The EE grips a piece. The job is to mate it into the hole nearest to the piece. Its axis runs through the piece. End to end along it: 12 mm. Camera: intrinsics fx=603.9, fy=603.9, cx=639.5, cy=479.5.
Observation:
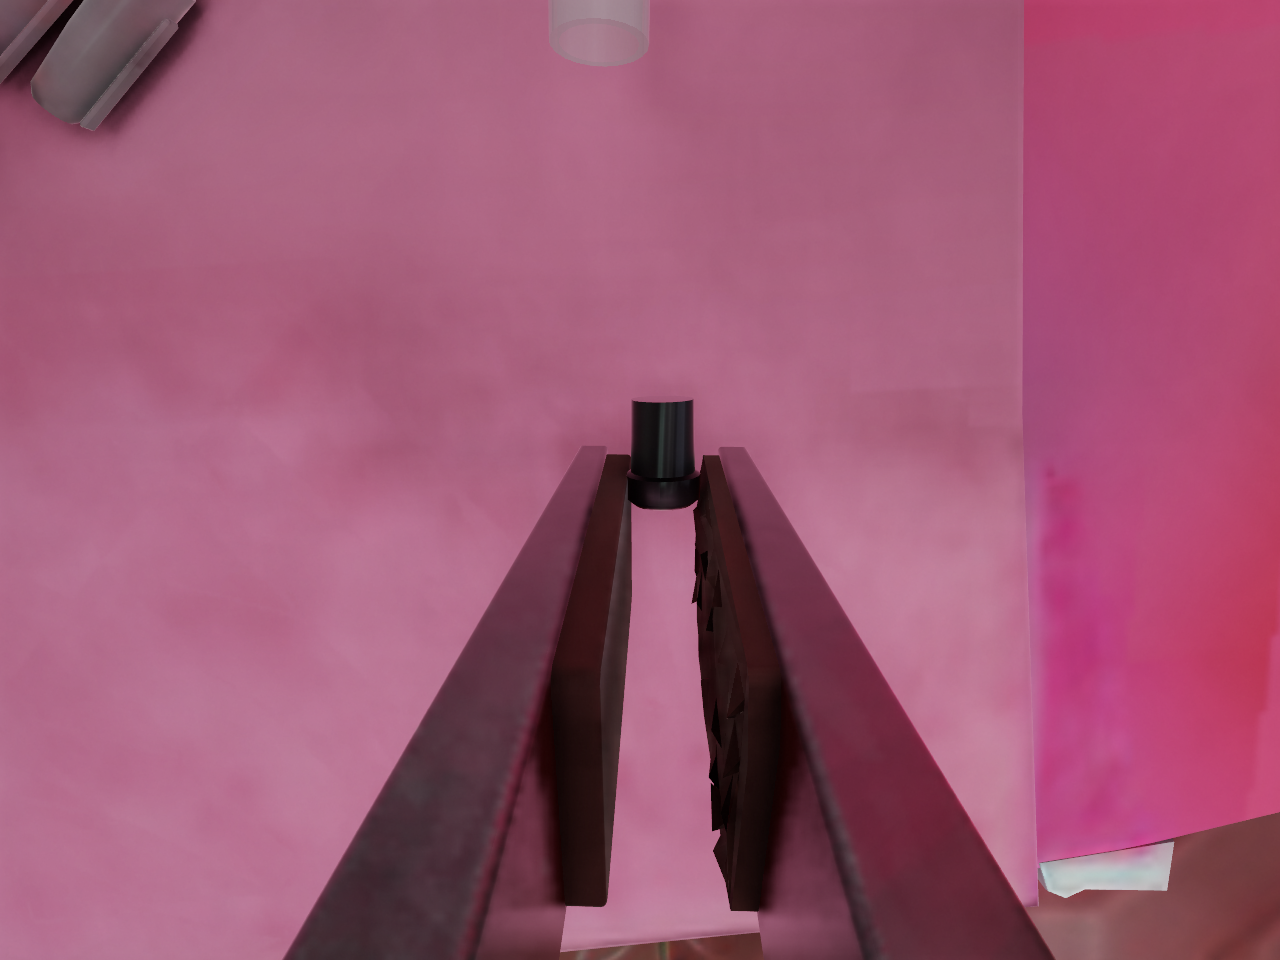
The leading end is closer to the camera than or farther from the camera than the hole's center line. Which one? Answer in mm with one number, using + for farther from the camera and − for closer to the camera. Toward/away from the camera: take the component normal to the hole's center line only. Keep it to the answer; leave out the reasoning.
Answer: 1.9
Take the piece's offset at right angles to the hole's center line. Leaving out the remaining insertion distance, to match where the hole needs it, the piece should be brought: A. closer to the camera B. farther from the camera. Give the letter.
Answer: A
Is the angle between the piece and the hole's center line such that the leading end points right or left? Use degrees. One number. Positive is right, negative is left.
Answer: -2
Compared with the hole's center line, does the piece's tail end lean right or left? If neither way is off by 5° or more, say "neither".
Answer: neither
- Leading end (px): (662, 398)
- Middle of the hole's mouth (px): (599, 44)
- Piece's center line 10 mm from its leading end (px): (662, 485)
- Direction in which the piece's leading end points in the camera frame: [-0.02, -0.97, -0.24]
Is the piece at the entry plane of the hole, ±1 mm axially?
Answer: No
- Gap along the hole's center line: 33.9 mm
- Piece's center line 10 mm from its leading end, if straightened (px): (659, 486)
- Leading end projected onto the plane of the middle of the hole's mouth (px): (671, 55)
